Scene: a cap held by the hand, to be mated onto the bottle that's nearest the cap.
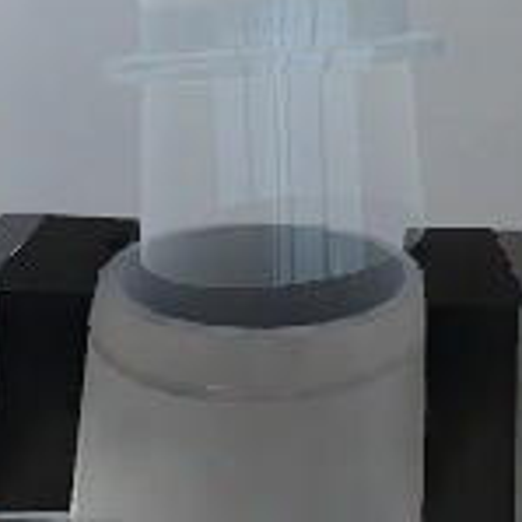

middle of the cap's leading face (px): (264, 266)
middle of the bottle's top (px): (279, 67)
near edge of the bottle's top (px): (283, 82)
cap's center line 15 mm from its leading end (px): (253, 456)
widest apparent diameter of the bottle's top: 341 px
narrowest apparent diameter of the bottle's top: 24 px
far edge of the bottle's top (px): (277, 58)
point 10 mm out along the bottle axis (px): (284, 178)
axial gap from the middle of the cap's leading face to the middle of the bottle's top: 18.3 mm
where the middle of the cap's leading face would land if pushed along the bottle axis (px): (258, 67)

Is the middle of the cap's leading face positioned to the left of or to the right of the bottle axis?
left

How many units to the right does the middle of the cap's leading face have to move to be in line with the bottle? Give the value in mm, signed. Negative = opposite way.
2.1

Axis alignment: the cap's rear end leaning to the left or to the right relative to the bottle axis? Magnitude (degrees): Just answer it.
left, 6°

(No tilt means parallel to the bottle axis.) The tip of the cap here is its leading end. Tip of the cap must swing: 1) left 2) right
1

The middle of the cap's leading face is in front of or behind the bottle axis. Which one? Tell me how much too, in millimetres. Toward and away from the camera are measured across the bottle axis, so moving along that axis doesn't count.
Hard to tell from this view: probably between 5.0 mm in front and 16.0 mm behind. I'd look again from closer, or from another side.
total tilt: 6°
